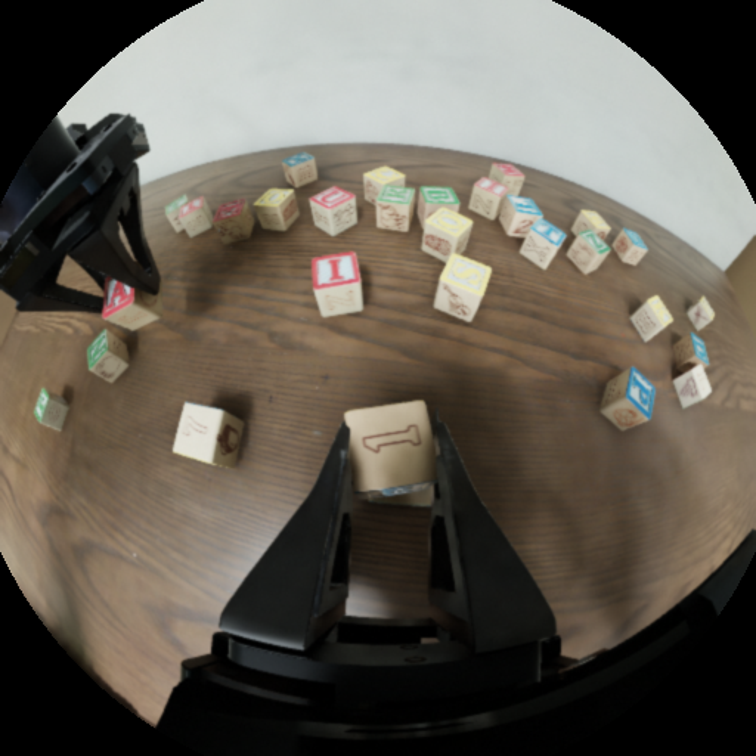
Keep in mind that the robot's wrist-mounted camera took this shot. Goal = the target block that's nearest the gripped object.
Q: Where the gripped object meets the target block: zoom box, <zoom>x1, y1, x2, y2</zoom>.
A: <zoom>270, 360, 440, 530</zoom>
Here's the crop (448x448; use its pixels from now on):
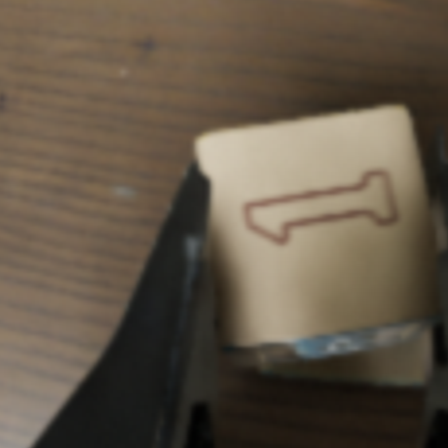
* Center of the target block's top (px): (352, 297)
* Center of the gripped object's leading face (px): (315, 268)
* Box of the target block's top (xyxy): [261, 205, 437, 387]
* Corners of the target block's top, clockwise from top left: (280, 205), (437, 219), (424, 387), (261, 374)
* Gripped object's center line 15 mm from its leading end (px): (317, 247)
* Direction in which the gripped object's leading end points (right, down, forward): [0.02, 0.48, 0.88]
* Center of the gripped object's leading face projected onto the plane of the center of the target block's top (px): (314, 271)
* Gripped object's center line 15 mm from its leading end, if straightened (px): (318, 258)

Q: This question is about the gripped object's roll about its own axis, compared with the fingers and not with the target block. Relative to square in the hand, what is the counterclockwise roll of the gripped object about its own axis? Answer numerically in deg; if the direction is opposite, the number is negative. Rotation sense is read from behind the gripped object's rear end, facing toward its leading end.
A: 10

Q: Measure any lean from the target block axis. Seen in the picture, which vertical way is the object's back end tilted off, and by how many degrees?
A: Up, 6°

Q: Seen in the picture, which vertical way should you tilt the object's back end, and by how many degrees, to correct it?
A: Down, 6°

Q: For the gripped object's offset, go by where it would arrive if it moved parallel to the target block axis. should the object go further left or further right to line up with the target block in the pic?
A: further right

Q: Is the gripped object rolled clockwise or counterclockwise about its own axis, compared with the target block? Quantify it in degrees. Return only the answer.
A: 15° counterclockwise

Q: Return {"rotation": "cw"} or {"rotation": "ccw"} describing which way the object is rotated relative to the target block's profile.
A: {"rotation": "ccw"}

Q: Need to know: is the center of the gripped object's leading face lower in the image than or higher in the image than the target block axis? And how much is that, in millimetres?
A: 4.6 mm higher

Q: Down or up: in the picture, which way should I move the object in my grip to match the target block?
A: down
